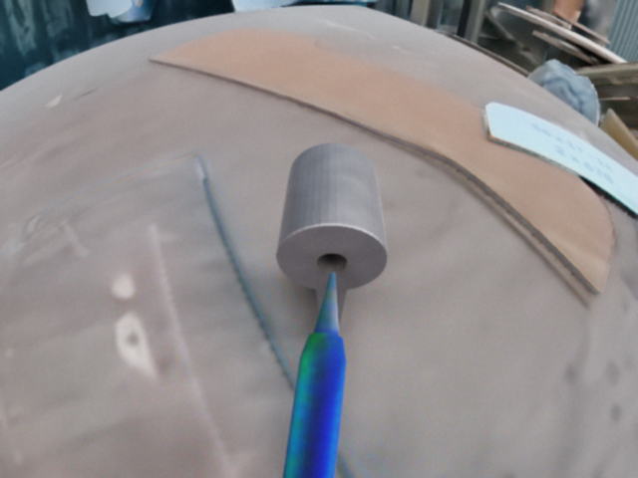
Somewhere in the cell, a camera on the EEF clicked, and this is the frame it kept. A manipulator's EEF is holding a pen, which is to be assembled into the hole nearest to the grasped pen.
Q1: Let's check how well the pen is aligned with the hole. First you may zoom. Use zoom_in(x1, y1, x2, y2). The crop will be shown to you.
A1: zoom_in(260, 210, 420, 370)
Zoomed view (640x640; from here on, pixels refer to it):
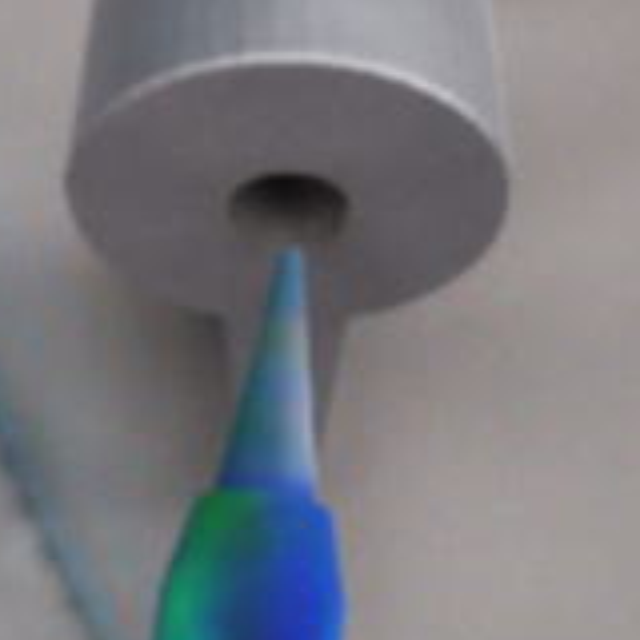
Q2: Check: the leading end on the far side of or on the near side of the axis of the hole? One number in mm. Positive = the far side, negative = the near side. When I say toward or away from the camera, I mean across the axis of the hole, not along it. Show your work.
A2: Leading end at [290, 253], hole at [288, 210]
Gap along the axis ≈ 2.0 mm
Pushed straight in, it lands at [291, 229]
Its miss has a component of 19.1 px to the far side
Scale that way ≈ 8.38 px/mm
Offset = 19.1 / 8.38 = 2.3 mm
Answer: +2.3
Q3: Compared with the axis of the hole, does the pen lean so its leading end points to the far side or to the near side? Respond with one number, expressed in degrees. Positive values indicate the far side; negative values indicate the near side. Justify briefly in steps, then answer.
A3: Leading end at [290, 253]
20 mm back along its center line: [260, 533]
If it were straight, that would be at [286, 525]
The difference has a component of 10.8 px to the far side
At about 5.86 px/mm, that's 10.8 / 5.86 = 1.8 mm
Its tail end leans asin(1.8 / 20) = 5° that way, so its leading end points to the near side
Answer: -5
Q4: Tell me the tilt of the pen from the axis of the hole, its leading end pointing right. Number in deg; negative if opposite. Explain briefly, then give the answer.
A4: Leading end at [290, 253]
20 mm back along its center line: [260, 533]
If it were straight, that would be at [286, 525]
The difference has a component of 26.2 px left
At about 16.45 px/mm, that's 26.2 / 16.45 = 1.6 mm
Its tail end leans asin(1.6 / 20) = 5° that way, so its leading end points right
Answer: +5
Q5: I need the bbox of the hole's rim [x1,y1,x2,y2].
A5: [226, 173, 350, 245]
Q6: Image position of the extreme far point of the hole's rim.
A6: [288, 245]
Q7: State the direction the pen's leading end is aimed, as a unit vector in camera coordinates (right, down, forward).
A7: [0.11, -0.82, 0.56]
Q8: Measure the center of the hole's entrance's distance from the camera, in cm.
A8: 8.7 cm
